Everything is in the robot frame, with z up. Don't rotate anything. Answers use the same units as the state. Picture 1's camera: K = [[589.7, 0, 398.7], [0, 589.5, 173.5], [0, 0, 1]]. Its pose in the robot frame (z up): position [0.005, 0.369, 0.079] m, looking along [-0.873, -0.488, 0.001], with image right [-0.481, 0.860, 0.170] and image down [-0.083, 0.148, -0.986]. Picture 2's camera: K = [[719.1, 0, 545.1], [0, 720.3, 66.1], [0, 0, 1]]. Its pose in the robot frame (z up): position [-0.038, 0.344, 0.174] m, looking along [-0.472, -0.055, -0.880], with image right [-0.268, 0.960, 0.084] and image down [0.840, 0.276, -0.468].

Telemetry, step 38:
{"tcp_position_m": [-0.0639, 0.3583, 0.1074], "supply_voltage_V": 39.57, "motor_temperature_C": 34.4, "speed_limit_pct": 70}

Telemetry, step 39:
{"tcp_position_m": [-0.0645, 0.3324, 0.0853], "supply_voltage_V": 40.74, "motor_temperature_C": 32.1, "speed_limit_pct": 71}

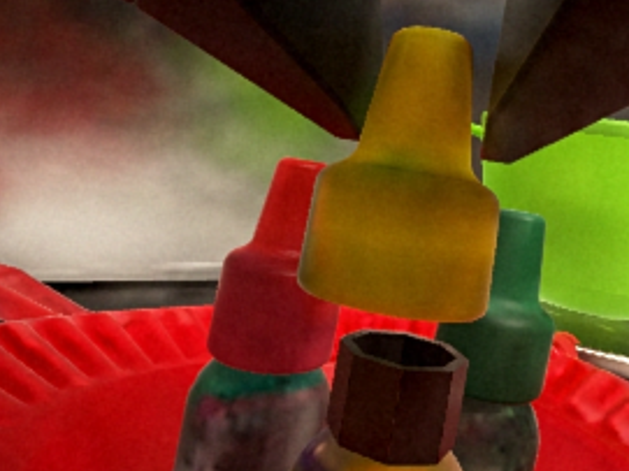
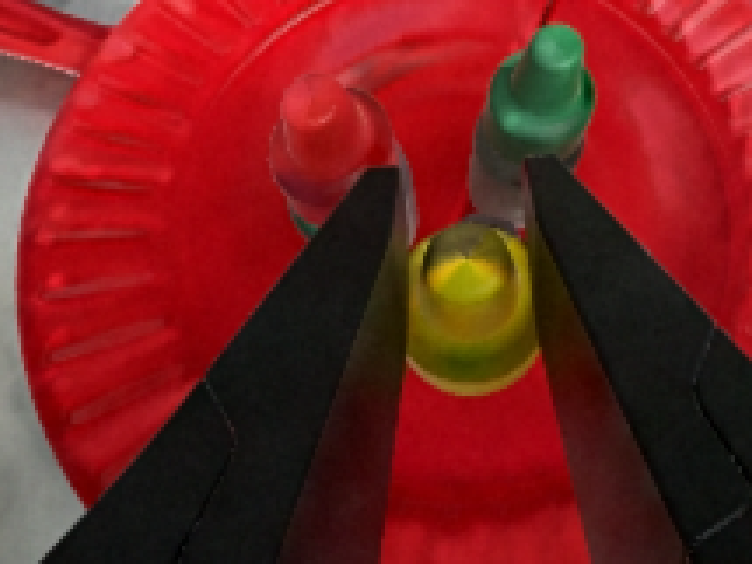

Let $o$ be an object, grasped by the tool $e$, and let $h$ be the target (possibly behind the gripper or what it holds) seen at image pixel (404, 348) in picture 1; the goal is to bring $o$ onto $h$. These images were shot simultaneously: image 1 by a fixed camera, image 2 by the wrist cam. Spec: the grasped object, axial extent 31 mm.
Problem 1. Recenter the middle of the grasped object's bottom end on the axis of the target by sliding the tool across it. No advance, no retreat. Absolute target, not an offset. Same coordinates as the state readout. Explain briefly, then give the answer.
Now at [-0.0645, 0.3324, 0.0853]
Move by [-0.0097, -0.0019, 0.0000]
x: -0.0645 - 0.0097 = -0.0742
y: 0.3324 - 0.0019 = 0.3305
z: 0.0853 + 0.0000 = 0.0853
Answer: [-0.0742, 0.3305, 0.0853]
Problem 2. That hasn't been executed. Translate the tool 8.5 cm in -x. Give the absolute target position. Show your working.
Now at [-0.0645, 0.3324, 0.0853]
Move by [-0.0850, 0.0000, 0.0000]
x: -0.0645 - 0.0850 = -0.1495
y: 0.3324 + 0.0000 = 0.3324
z: 0.0853 + 0.0000 = 0.0853
Answer: [-0.1495, 0.3324, 0.0853]
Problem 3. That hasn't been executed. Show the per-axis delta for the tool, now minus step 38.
[-0.0006, -0.0259, -0.0221]
